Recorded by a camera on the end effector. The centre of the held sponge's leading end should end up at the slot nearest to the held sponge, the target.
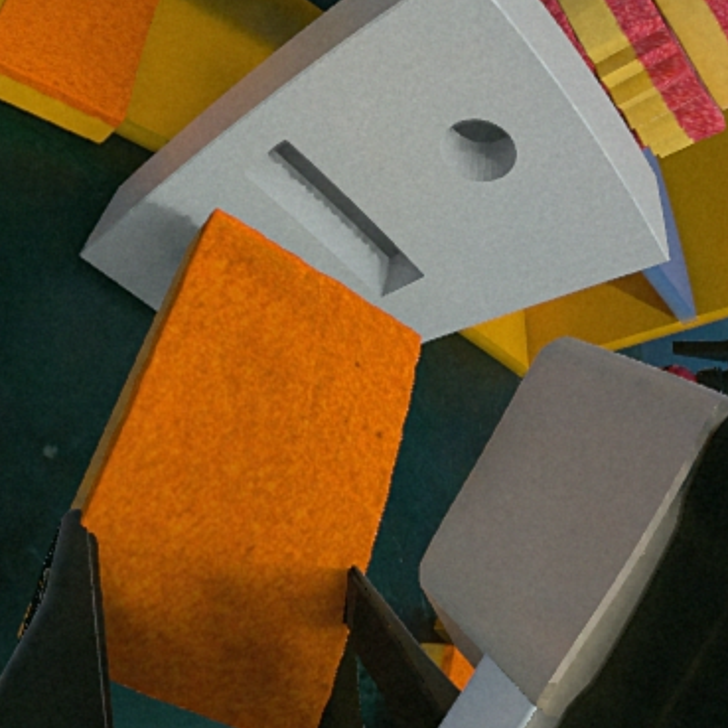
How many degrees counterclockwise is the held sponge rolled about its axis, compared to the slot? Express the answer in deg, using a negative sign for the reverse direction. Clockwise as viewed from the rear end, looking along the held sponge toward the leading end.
+11.4

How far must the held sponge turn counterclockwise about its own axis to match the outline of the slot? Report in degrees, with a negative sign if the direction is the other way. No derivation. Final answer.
-11.4

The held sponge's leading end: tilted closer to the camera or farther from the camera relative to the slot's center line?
closer

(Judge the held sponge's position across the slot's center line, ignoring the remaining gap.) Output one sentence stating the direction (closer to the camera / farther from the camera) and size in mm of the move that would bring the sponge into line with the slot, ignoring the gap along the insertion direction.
Move it 17 mm farther from the camera.

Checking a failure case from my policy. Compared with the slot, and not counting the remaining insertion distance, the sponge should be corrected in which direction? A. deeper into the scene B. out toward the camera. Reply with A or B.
A

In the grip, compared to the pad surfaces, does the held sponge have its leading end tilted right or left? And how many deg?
11.9 degrees right
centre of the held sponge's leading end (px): (309,286)
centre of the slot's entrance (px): (337,224)
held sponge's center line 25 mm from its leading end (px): (284,359)
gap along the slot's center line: 45 mm
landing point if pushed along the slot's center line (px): (340,185)
